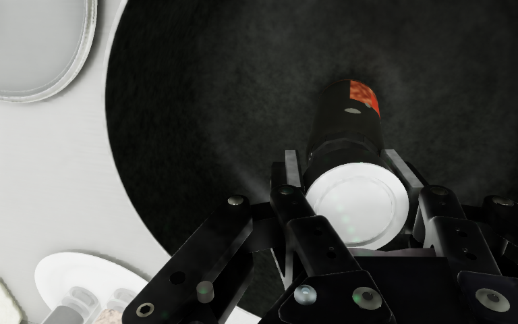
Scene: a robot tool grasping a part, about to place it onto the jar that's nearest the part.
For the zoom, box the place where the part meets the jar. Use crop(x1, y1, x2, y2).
crop(240, 50, 440, 250)
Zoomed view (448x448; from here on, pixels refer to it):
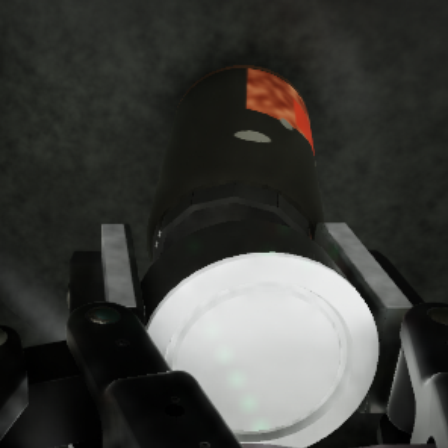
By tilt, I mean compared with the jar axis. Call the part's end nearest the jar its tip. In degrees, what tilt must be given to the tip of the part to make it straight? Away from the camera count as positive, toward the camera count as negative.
-8°
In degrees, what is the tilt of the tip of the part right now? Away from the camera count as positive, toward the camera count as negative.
+8°
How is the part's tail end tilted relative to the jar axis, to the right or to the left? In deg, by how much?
right, 13 deg
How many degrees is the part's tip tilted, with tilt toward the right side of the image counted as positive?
-13°
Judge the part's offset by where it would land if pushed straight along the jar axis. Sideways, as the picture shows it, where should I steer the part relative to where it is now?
Further left
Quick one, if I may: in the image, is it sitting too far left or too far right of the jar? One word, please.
right
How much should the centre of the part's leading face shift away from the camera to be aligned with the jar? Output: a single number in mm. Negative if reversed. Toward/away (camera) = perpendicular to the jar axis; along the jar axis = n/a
+3
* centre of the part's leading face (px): [237, 318]
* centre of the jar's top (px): [231, 267]
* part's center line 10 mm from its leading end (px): [249, 345]
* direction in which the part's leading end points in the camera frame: [0.03, -0.40, 0.92]
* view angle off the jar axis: 33 deg
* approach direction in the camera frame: [0.24, -0.52, 0.82]
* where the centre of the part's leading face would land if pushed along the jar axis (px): [239, 255]
